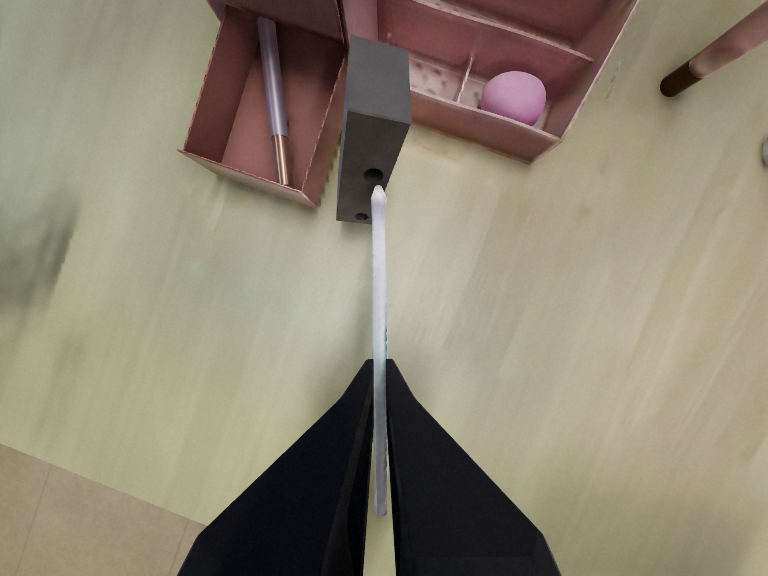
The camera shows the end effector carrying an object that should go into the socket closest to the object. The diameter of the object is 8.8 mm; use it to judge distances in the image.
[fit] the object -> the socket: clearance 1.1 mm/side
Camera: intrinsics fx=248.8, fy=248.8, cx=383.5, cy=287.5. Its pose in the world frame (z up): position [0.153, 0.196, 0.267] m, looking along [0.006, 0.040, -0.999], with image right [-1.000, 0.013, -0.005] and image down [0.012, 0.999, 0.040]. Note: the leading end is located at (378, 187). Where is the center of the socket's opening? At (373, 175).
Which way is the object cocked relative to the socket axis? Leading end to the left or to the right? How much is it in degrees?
0.0°

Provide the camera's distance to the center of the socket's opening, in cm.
14.7 cm

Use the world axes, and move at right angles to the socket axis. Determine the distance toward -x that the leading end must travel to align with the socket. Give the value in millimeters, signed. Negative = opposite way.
-2

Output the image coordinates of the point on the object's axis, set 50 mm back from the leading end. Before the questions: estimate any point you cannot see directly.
(378, 269)

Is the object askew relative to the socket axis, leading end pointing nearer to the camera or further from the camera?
further

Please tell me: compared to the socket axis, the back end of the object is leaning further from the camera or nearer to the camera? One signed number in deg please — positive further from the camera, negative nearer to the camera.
-4.3

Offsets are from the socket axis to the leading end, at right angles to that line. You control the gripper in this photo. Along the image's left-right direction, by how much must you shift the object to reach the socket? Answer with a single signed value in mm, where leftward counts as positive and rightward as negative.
+3 mm

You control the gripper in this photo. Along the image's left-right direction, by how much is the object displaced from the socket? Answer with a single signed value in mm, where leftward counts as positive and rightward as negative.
-3 mm

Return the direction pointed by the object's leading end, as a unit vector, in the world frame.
[0.00, -0.93, -0.36]

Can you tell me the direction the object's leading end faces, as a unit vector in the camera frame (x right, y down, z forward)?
[-0.01, -0.95, 0.32]

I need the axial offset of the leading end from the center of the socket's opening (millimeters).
2 mm

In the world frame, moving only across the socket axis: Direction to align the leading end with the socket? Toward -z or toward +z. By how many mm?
+z, 7 mm

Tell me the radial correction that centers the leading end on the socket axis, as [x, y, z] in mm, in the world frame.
[2.4, -2.0, 6.6]

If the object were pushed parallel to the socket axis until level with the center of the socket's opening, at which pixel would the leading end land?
(378, 183)

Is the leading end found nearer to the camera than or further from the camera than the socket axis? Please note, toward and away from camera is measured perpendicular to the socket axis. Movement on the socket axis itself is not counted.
further

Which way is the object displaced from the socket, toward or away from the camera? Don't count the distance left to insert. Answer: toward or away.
away
